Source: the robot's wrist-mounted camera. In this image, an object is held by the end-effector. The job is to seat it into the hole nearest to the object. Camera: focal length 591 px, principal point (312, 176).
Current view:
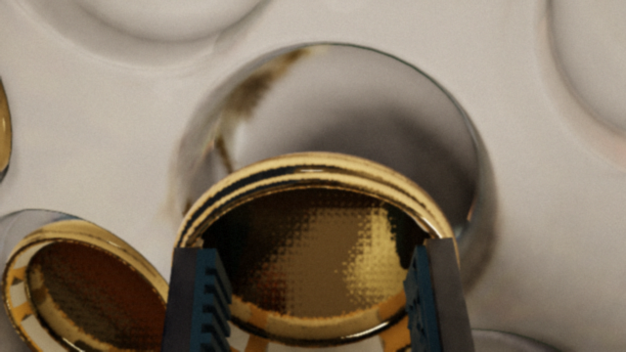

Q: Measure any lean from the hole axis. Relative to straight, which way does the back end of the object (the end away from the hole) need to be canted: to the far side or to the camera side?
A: Camera side

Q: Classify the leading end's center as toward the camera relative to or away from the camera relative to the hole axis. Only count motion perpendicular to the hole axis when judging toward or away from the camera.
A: away

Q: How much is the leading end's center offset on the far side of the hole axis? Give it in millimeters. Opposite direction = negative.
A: 8.3

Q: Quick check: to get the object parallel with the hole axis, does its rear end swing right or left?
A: left
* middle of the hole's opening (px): (329, 206)
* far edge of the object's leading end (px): (279, 342)
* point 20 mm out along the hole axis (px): (312, 248)
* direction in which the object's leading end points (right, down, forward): [-0.01, -0.59, 0.81]
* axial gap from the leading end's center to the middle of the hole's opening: 12.3 mm
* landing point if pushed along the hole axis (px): (325, 233)
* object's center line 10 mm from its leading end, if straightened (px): (305, 284)
